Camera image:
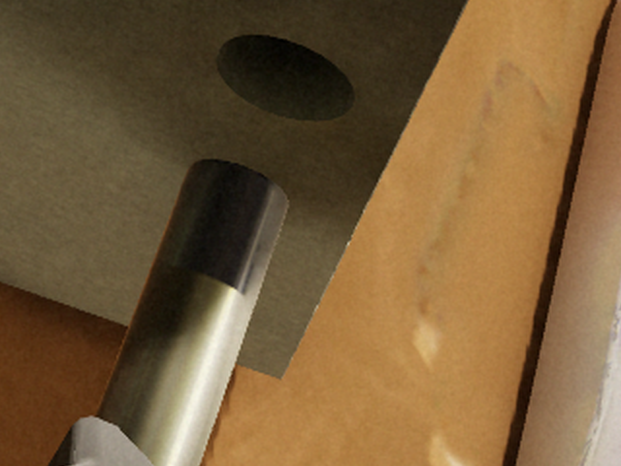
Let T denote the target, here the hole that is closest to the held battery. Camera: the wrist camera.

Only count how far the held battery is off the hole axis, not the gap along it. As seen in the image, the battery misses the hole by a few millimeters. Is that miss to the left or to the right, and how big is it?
To the left, 1 mm
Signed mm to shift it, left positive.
-1 mm
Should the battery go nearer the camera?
Yes
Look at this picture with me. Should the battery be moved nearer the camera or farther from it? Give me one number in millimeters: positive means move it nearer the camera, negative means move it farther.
+3 mm
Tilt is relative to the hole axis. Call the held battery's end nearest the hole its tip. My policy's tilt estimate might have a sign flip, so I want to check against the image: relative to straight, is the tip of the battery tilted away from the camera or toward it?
The tip is tilted toward the camera.
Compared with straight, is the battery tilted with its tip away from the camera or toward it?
It's tilted with its tip toward the camera.
